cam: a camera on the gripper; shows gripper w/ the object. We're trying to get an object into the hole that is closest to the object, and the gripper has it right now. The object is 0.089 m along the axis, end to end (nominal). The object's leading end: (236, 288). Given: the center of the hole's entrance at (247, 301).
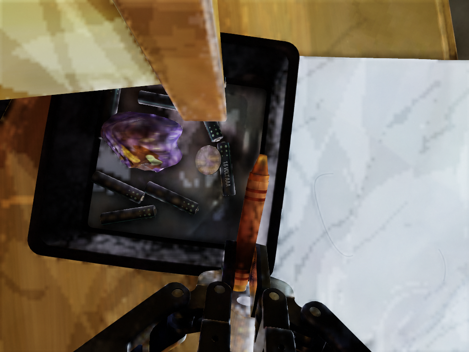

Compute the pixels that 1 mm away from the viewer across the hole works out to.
1.2
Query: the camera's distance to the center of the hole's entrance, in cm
23.3 cm
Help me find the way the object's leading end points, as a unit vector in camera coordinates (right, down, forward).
[-0.16, 0.92, 0.35]
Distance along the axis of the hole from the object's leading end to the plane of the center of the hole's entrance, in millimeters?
13 mm
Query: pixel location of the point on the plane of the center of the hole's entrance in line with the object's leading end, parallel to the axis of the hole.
(234, 303)
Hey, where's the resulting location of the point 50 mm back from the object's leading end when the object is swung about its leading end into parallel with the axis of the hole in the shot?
(249, 223)
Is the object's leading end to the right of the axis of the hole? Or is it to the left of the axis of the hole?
Left
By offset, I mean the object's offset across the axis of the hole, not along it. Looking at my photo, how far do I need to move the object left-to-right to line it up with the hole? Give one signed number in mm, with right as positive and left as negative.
+8 mm
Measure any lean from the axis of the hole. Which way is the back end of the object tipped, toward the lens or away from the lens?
Away from the lens
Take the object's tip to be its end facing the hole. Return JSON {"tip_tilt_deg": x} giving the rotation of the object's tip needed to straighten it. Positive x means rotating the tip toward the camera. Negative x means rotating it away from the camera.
{"tip_tilt_deg": -6}
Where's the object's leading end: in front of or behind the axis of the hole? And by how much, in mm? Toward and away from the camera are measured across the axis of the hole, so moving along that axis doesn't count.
In front, 5 mm
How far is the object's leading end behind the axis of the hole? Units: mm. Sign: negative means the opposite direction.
-5
